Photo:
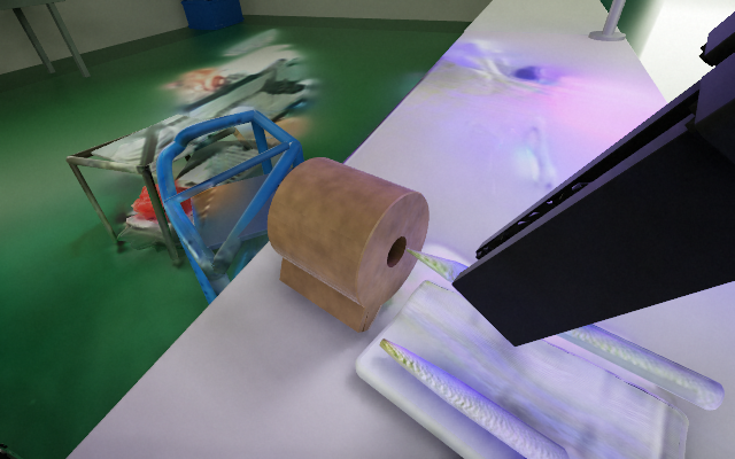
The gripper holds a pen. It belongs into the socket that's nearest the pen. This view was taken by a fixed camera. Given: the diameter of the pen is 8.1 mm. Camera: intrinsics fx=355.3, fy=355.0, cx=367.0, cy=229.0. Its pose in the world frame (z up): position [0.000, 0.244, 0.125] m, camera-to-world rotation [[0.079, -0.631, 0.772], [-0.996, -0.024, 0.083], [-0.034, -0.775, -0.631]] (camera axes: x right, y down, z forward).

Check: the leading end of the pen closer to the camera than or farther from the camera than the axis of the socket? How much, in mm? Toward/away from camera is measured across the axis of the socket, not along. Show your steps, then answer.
Leading end at (407, 249), socket at (396, 252)
Gap along the axis ≈ 1.0 mm
Pushed straight in, it lands at (405, 248)
Its miss has a component of 5.8 px farther from the camera
Scale that way ≈ 1.01 px/mm
Offset = 5.8 / 1.01 = 5.7 mm
Answer: Farther, 5.7 mm
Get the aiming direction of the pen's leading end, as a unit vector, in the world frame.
[0.54, 0.84, 0.02]
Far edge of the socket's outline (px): (403, 254)
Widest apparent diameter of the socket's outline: 34 px
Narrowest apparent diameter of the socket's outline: 14 px
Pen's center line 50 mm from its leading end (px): (532, 309)
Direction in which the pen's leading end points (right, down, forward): [-0.79, -0.38, 0.47]
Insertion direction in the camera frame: [-0.78, -0.37, 0.50]
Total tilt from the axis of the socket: 2 deg
